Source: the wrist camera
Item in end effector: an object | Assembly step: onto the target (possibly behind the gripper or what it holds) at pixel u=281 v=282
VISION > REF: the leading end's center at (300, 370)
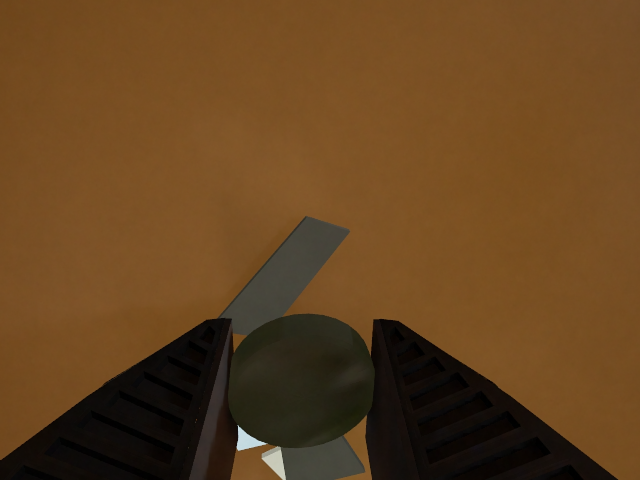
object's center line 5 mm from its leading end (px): (303, 389)
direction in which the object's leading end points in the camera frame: [-0.14, -0.47, 0.87]
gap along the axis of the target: 8 mm
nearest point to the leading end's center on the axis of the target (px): (281, 296)
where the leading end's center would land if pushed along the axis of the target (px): (298, 351)
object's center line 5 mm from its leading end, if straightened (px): (301, 383)

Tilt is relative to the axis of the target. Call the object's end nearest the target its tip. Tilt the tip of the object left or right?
Right

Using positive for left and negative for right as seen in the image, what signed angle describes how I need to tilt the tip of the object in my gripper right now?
-3°

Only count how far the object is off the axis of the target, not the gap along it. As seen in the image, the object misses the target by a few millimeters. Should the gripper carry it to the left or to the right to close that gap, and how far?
To the left, 3 mm

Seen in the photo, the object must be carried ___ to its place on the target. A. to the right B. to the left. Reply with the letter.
B

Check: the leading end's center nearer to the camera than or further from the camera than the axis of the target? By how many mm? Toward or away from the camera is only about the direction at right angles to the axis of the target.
14 mm further

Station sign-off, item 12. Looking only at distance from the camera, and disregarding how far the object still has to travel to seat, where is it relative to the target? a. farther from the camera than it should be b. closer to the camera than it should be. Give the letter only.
a

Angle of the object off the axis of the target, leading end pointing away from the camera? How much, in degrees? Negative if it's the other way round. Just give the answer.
-15

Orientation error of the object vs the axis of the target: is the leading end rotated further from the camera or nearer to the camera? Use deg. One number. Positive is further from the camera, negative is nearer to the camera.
-15
